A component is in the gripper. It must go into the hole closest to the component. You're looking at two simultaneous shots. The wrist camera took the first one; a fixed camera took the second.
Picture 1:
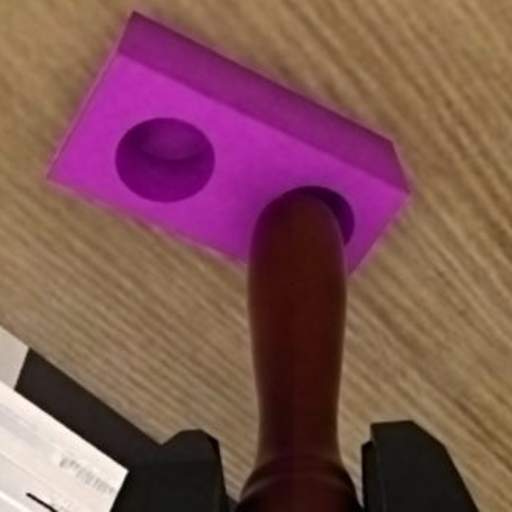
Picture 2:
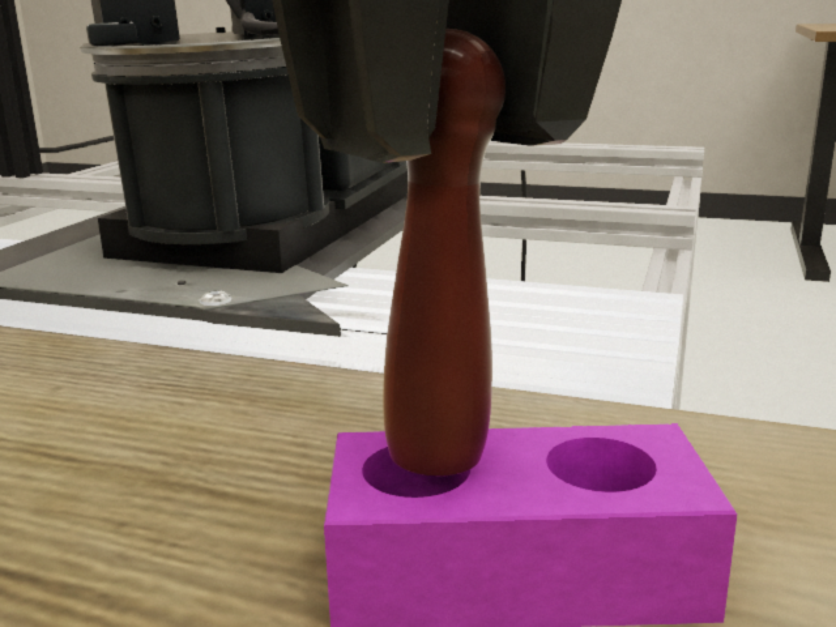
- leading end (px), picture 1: (296, 225)
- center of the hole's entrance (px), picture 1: (308, 225)
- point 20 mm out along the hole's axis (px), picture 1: (316, 293)
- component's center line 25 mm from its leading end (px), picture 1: (296, 317)
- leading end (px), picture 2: (435, 455)
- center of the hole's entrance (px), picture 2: (416, 468)
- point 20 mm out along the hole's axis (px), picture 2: (414, 365)
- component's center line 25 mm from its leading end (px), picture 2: (439, 322)
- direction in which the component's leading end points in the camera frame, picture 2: [-0.02, 0.95, 0.30]
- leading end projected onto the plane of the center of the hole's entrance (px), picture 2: (435, 468)
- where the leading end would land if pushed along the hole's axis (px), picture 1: (295, 218)

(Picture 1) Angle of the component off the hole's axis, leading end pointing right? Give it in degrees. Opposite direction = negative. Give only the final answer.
3

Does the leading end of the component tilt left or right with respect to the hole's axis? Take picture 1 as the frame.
right

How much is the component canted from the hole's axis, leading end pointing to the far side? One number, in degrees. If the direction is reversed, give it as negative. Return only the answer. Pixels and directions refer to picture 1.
0

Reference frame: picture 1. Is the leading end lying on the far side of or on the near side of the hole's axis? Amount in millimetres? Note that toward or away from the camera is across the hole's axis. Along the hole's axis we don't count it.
2.3 mm to the near side

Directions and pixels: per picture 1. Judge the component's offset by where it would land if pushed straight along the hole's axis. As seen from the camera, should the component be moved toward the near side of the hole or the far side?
far

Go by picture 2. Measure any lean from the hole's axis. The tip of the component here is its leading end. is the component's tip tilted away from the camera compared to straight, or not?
no

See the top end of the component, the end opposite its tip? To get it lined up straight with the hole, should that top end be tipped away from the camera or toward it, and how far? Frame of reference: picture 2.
Toward the camera, 2 degrees.
